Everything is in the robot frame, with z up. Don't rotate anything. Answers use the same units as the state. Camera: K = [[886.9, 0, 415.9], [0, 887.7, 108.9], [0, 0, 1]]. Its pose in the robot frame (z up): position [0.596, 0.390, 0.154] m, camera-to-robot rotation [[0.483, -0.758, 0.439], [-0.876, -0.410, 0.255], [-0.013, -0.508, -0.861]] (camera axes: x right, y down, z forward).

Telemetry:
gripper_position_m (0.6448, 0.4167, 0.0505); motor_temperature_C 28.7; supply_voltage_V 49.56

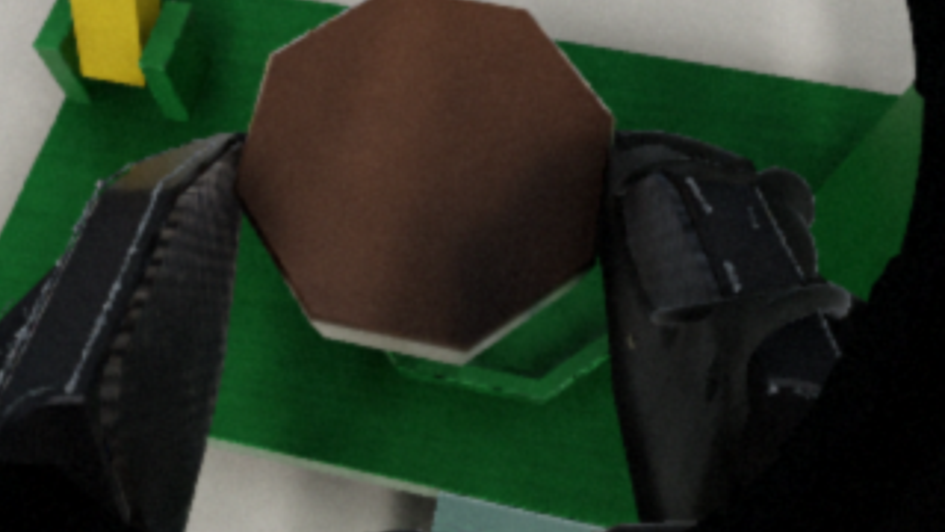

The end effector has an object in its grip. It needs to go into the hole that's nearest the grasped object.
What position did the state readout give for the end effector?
(0.6448, 0.4167, 0.0505)

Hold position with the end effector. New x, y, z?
(0.6448, 0.4167, 0.0505)
